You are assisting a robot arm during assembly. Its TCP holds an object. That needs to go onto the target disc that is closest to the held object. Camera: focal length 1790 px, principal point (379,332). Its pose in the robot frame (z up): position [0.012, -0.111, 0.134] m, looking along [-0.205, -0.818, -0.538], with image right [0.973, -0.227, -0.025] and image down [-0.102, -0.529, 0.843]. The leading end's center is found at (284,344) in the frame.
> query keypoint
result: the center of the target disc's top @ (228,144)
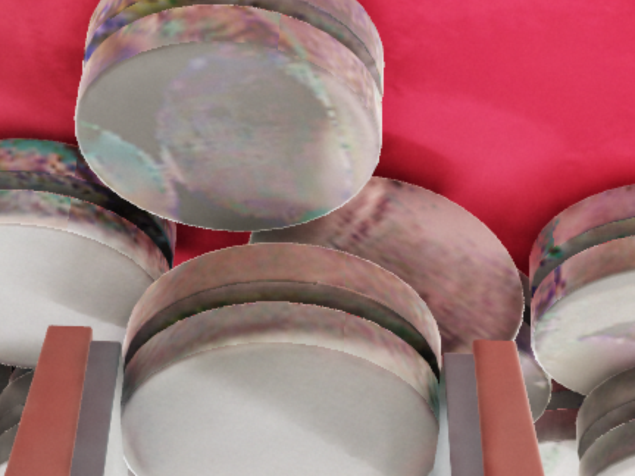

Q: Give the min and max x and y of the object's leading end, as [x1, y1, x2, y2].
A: [128, 240, 440, 435]
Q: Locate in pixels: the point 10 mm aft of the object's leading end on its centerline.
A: (280,421)
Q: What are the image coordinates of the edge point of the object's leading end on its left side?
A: (126,333)
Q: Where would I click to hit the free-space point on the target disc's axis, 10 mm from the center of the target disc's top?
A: (221,218)
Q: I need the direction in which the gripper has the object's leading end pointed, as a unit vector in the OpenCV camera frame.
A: [0.00, -0.78, 0.63]
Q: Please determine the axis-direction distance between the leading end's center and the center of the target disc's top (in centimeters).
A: 2.04
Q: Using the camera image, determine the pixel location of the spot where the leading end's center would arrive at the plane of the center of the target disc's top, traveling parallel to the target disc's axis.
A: (294,189)
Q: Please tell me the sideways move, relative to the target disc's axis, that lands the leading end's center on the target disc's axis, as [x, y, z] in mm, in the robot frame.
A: [-4.8, 9.3, 0.0]
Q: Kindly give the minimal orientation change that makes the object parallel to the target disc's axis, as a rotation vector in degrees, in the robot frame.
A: [6, -3, 0]
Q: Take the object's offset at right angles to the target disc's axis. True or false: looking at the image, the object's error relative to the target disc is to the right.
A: True
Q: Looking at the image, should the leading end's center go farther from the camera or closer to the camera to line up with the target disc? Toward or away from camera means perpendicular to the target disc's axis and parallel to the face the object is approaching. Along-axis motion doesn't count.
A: closer
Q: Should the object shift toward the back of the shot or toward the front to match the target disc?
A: Toward the front
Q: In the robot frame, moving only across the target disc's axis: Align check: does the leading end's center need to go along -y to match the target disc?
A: no
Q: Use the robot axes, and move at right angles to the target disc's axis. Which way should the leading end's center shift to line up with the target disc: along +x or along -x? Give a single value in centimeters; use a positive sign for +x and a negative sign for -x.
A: -0.48
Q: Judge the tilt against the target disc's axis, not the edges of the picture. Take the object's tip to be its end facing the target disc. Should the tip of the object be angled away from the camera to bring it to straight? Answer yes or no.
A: no
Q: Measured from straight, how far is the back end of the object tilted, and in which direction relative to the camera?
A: 6.5°, toward the camera
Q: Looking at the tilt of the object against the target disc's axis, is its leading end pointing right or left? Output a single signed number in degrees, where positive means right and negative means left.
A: -0.5
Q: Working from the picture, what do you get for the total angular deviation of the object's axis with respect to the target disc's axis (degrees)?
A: 6.5
